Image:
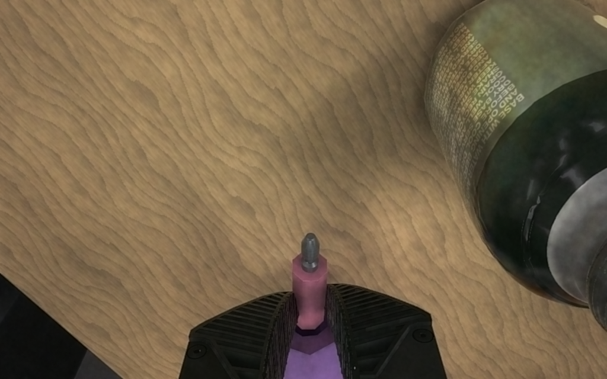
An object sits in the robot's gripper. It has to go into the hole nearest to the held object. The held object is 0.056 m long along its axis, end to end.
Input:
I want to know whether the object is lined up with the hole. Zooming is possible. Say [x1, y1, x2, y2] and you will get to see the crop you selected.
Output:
[200, 199, 380, 379]
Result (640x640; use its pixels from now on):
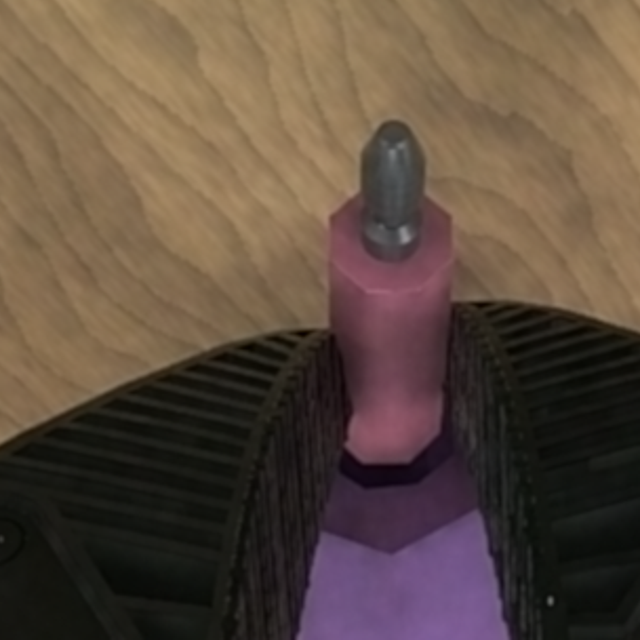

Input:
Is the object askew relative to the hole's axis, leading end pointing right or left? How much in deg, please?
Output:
left, 5°

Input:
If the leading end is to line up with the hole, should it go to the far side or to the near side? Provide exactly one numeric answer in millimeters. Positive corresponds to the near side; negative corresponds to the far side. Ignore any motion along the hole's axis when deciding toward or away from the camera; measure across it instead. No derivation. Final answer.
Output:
0.3

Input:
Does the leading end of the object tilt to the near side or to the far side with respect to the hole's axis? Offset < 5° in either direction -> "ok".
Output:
far side

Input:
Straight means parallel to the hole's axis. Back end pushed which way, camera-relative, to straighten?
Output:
Away from the camera.
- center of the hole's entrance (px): [391, 441]
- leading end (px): [384, 412]
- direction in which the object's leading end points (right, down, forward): [-0.01, 0.62, 0.78]
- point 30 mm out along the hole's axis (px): [352, 230]
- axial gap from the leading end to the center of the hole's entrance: 4.0 mm
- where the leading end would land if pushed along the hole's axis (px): [389, 439]
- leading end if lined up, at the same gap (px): [386, 414]
